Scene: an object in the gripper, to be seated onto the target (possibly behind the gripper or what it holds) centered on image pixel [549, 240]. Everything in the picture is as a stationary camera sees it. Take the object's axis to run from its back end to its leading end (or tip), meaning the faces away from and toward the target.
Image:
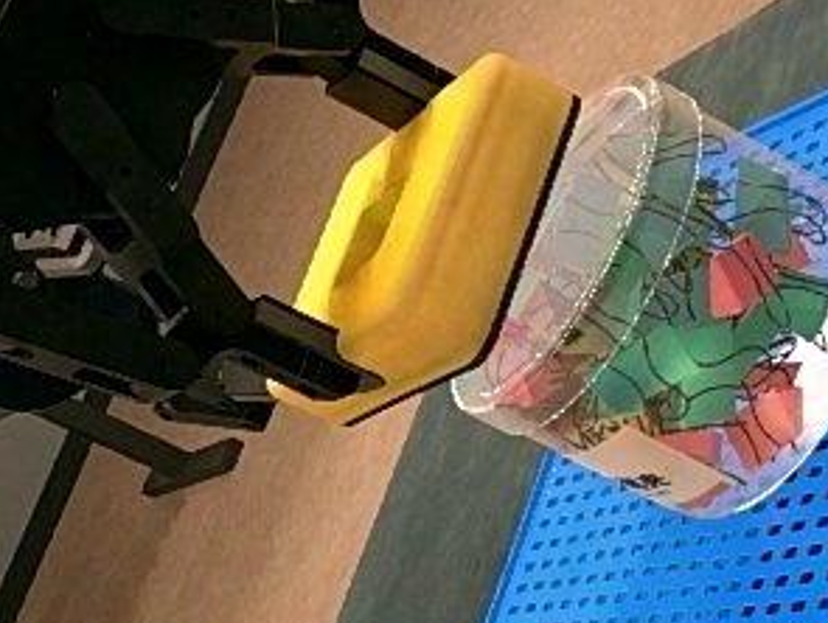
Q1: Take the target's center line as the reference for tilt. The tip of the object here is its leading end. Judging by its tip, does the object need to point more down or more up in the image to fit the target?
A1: down
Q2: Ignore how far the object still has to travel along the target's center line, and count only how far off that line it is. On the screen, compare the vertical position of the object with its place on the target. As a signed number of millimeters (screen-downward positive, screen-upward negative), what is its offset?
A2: +18.5 mm
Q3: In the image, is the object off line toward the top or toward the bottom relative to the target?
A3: Toward the bottom
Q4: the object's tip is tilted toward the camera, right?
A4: yes
